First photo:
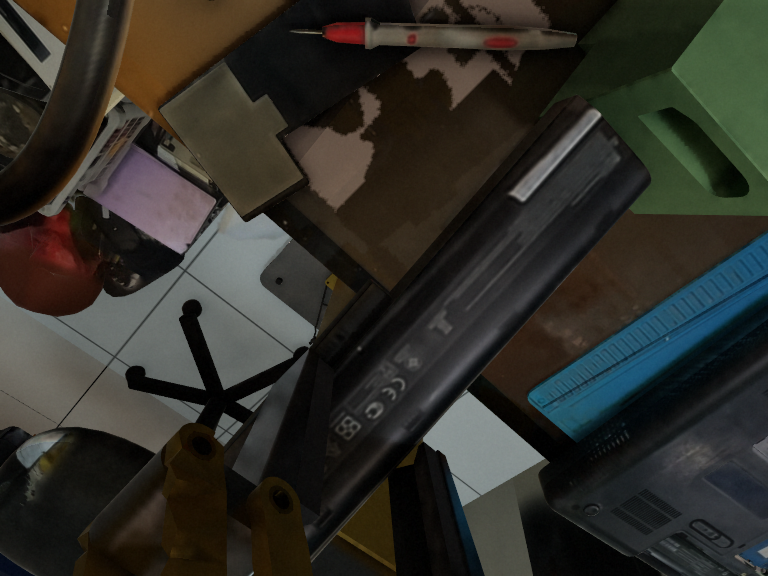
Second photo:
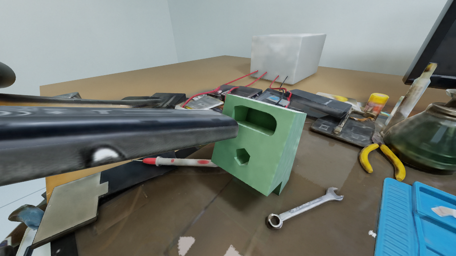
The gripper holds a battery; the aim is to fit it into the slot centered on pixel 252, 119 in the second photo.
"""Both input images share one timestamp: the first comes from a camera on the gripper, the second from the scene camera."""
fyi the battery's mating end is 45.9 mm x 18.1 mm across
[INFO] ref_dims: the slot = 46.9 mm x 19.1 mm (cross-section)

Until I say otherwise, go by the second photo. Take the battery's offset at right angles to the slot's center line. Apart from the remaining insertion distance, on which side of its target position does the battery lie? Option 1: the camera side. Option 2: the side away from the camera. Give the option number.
2
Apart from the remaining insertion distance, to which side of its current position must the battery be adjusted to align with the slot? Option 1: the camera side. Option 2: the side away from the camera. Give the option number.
1
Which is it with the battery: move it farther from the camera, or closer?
Move it closer to the camera, 27.7 mm.
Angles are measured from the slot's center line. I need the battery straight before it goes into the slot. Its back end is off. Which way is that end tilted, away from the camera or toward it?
Away from the camera.
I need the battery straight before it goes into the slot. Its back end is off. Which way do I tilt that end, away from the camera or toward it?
Toward the camera.
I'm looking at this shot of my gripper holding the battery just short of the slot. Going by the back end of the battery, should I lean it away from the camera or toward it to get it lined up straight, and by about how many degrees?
Toward the camera, 3.6°
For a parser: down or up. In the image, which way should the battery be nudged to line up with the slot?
up
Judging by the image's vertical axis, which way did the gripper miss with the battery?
Down
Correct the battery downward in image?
No
